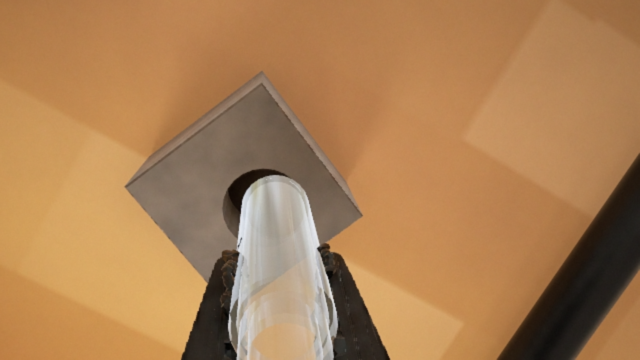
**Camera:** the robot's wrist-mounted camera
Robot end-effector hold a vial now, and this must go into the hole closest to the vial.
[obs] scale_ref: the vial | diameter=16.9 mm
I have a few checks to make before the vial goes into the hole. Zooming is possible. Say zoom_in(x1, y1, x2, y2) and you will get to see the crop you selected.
zoom_in(160, 120, 350, 310)
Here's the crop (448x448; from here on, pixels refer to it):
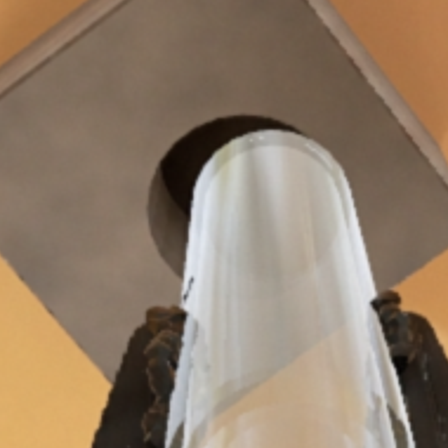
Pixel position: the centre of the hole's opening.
(244, 209)
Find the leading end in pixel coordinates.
(272, 204)
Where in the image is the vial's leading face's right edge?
(350, 201)
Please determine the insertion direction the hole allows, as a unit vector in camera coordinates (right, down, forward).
[-0.08, -0.24, 0.97]
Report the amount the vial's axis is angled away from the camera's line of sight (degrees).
16°
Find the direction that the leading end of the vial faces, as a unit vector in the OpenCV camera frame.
[-0.08, -0.23, 0.97]
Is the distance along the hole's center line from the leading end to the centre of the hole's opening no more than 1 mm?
yes
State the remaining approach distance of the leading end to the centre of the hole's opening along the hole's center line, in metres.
0.0002 m
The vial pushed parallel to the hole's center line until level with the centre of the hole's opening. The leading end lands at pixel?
(272, 203)
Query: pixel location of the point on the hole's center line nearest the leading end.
(244, 209)
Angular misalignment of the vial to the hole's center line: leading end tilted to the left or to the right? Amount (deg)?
0°
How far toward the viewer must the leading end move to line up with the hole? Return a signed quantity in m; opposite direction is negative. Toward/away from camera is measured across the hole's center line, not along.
-0.0005
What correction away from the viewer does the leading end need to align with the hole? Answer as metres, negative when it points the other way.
0.0005
